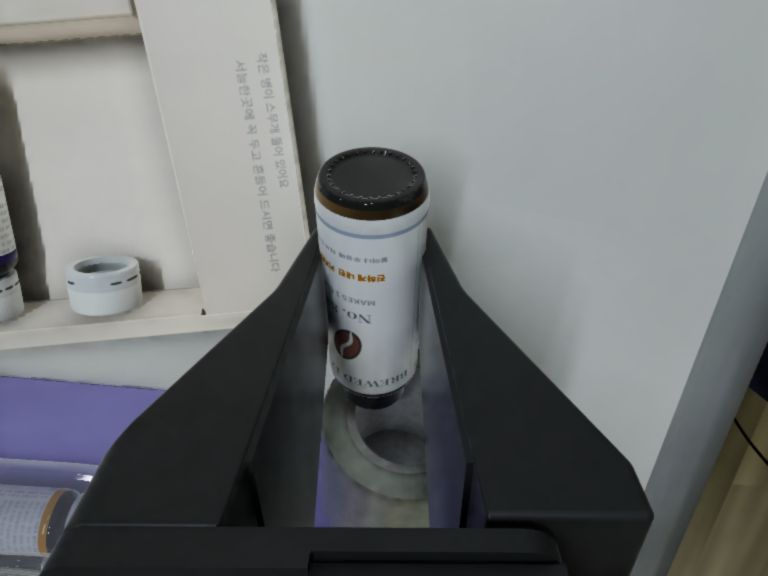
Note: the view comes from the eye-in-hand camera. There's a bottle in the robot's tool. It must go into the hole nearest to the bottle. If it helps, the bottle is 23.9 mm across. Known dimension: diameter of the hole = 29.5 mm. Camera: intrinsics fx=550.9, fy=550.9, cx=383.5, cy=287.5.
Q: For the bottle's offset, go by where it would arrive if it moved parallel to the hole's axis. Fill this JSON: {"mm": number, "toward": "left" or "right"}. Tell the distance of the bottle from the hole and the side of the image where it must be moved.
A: {"mm": 11, "toward": "right"}
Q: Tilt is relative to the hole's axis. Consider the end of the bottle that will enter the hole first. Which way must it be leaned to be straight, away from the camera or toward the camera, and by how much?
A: Away from the camera, 5°
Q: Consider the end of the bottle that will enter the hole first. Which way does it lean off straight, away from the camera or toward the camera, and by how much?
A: Toward the camera, 5°
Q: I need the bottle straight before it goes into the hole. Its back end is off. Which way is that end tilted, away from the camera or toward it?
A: Away from the camera.
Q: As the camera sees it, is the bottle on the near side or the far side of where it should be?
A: the far side
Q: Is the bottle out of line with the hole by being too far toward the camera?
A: No
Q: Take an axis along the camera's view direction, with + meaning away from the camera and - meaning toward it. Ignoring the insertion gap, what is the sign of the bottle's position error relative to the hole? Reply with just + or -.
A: +
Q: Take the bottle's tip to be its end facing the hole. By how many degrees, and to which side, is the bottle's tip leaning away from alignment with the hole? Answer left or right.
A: 5 degrees, right
